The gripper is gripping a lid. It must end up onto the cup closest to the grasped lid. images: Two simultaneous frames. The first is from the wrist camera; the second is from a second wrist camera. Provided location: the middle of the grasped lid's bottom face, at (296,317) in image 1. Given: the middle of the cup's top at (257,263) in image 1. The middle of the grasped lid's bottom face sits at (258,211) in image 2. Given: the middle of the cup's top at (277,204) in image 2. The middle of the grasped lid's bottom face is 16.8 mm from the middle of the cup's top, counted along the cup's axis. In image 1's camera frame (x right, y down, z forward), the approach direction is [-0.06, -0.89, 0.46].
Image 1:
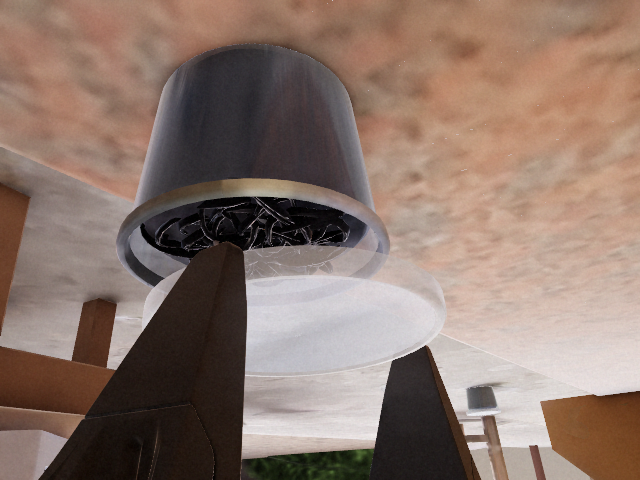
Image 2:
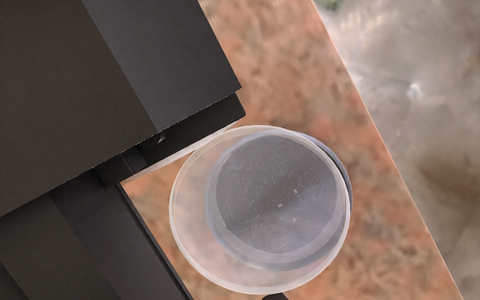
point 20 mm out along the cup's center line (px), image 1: (257,329)
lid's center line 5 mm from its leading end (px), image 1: (297,333)
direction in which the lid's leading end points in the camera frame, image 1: [-0.06, -0.86, 0.50]
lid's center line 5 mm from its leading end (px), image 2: (258,216)
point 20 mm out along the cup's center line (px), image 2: (281,219)
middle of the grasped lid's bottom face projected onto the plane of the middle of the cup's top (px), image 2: (257,199)
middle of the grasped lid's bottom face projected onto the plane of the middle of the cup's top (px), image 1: (294,263)
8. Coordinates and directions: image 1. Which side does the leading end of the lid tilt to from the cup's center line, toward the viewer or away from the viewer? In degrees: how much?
3° away
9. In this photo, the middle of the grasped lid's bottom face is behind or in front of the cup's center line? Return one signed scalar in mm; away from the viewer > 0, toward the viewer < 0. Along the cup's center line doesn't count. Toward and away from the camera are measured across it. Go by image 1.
0.1
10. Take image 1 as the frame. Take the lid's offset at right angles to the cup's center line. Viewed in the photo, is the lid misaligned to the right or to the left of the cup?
Right
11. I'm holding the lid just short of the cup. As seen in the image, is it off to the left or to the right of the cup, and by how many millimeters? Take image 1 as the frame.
To the right, 11.0 mm
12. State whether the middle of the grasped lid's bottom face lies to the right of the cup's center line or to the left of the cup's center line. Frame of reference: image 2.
left
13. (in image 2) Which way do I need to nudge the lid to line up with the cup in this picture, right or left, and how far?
Right, 10.1 mm
